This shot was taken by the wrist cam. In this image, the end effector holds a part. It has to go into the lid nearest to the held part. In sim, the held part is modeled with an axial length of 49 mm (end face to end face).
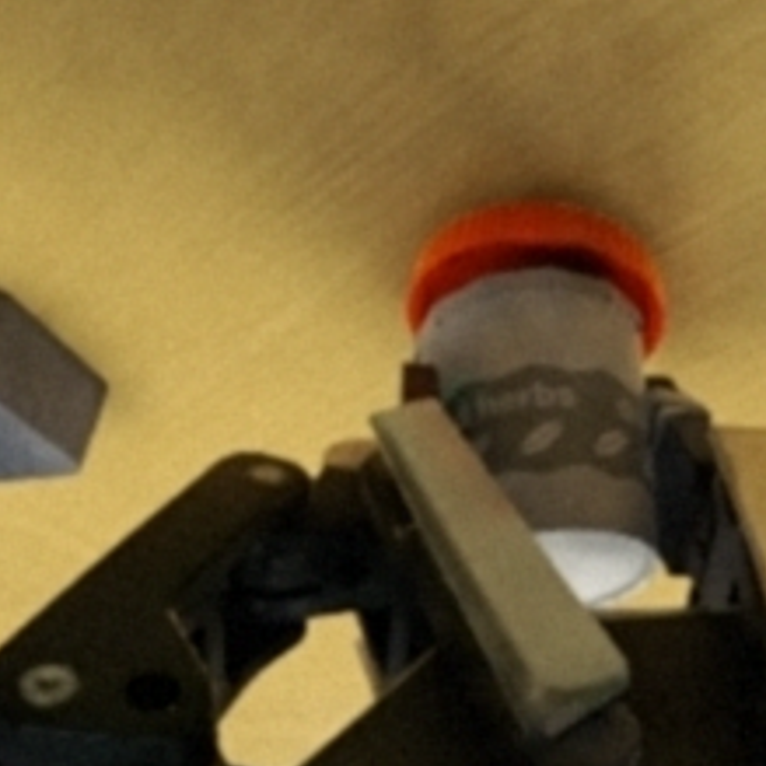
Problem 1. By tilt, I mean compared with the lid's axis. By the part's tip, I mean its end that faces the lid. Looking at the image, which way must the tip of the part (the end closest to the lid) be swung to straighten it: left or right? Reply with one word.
right
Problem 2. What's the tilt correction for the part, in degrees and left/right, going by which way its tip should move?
8° right
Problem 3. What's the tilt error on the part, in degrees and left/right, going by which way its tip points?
8° left
